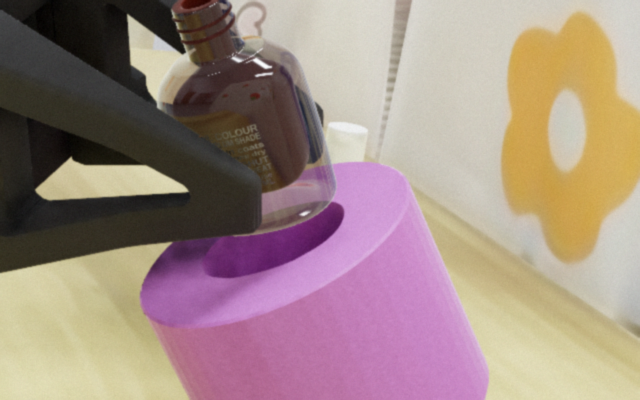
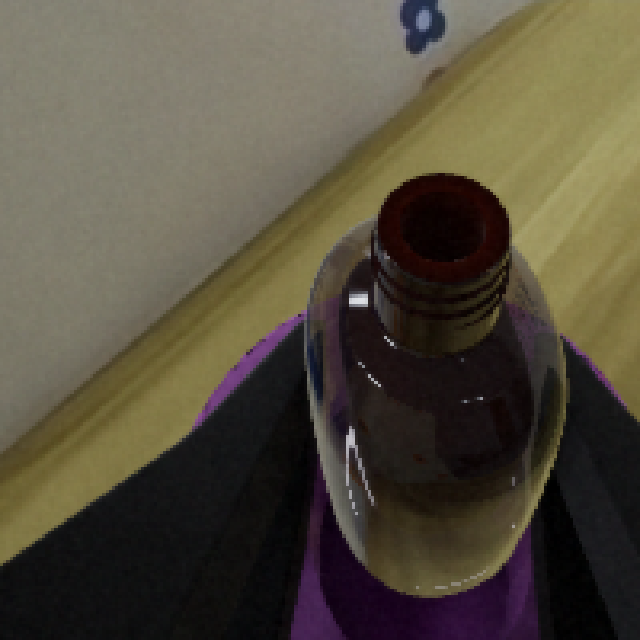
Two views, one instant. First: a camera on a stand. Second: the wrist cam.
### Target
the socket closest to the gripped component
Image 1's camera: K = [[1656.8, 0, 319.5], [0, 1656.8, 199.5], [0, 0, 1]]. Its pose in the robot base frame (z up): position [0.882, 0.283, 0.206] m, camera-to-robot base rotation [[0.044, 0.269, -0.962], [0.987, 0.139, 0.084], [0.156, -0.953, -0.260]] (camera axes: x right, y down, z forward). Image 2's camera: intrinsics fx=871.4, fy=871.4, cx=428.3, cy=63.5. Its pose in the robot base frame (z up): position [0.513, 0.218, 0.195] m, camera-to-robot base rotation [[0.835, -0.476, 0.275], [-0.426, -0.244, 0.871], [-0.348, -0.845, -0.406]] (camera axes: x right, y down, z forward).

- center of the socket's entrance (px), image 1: (272, 238)
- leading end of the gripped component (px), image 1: (272, 207)
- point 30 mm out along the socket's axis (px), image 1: (219, 127)
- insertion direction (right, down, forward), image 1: [0.39, 0.84, 0.39]
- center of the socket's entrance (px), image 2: (418, 514)
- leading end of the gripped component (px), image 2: (423, 463)
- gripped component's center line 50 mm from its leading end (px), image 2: (442, 239)
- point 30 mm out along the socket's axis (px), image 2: (427, 446)
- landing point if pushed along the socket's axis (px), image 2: (420, 481)
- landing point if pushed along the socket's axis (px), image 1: (286, 237)

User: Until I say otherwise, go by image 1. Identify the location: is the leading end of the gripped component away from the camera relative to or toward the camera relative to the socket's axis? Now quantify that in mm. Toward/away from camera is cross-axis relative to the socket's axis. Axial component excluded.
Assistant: toward, 2.9 mm

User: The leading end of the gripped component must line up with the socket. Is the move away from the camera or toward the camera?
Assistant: away

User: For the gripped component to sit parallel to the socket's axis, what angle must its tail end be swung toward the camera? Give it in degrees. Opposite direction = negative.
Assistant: -4

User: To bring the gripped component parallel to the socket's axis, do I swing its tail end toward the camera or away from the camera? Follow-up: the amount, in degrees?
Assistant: away, 4 degrees

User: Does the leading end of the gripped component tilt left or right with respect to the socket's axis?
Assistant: left

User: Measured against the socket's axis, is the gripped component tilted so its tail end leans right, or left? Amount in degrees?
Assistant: right, 5 degrees
